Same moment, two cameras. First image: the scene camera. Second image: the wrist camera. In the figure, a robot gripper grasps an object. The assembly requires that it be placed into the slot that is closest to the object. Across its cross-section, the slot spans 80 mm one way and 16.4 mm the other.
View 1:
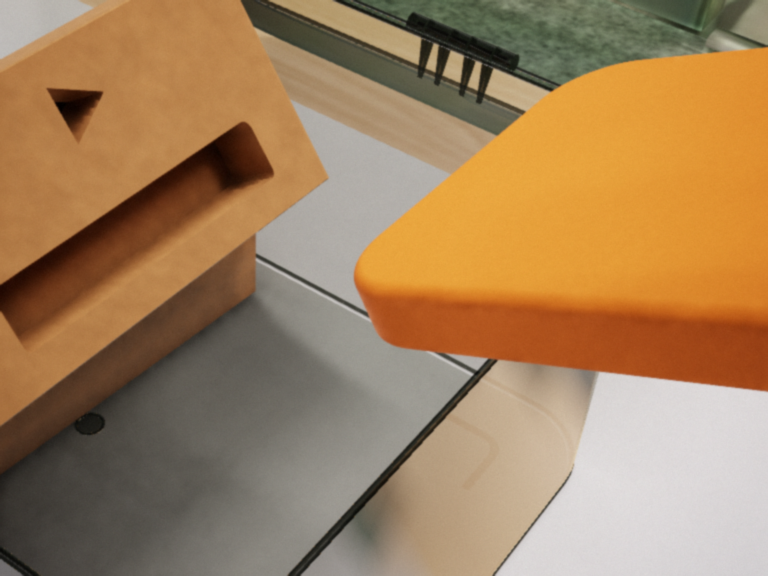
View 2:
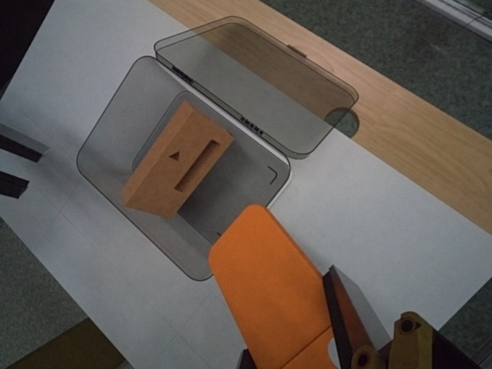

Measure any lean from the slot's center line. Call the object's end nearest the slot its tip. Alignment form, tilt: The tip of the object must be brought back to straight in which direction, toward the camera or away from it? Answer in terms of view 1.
The tip must be brought back 2° away from the camera.

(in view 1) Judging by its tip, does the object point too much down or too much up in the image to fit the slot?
up

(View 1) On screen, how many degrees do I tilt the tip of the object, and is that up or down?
4°, down

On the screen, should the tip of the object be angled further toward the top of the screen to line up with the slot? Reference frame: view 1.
No
